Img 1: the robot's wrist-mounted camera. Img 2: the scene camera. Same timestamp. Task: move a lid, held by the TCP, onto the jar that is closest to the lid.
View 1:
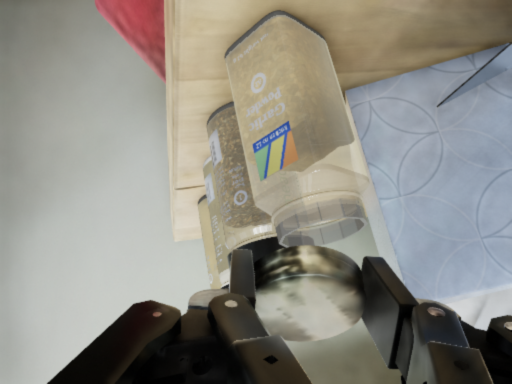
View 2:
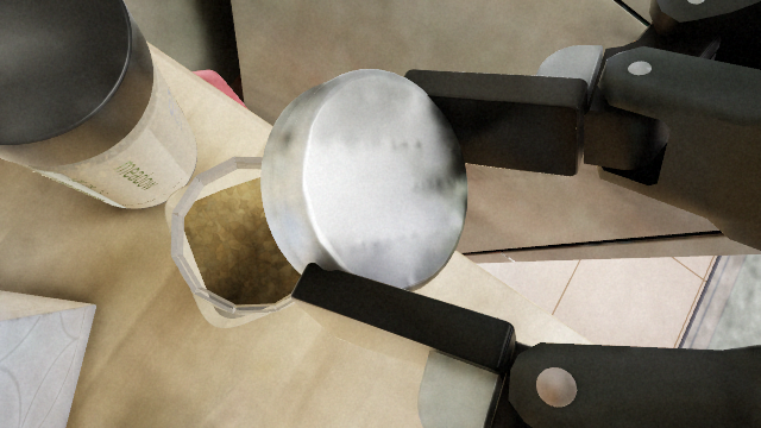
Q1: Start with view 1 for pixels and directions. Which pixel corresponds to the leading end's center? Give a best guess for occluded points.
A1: (302, 284)
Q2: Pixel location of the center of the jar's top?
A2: (322, 233)
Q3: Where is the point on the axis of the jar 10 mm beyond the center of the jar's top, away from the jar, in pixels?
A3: (328, 256)
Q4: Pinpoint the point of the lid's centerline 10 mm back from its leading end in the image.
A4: (305, 307)
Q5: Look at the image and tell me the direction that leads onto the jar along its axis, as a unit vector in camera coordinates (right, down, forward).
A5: [-0.18, -0.91, 0.38]
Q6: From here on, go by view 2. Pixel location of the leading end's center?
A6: (359, 188)
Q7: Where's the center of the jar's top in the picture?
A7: (255, 232)
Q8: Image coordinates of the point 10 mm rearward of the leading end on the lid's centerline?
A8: (391, 182)
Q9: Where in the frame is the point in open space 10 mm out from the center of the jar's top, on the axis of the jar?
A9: (254, 229)
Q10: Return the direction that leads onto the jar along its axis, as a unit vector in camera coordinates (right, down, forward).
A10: [-0.23, 0.12, 0.97]
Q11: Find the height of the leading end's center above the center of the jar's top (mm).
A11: 22.3
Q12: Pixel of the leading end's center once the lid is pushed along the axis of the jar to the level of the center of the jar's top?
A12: (343, 203)
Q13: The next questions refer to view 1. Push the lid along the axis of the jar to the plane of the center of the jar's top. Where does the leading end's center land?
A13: (290, 228)
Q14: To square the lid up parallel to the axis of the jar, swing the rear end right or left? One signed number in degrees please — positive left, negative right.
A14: -5
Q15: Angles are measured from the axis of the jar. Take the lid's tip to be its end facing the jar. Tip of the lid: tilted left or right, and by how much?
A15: Right by 5°
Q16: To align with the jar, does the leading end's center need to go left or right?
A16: right
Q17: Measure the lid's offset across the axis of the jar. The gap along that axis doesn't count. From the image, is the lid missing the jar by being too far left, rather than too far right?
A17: Yes
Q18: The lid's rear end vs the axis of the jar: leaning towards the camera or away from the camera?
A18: towards
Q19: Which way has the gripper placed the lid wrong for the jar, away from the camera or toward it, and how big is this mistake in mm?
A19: Toward the camera, 18.8 mm.
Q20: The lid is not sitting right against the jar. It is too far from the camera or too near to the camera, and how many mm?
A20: Too near to the camera, by 18.8 mm.
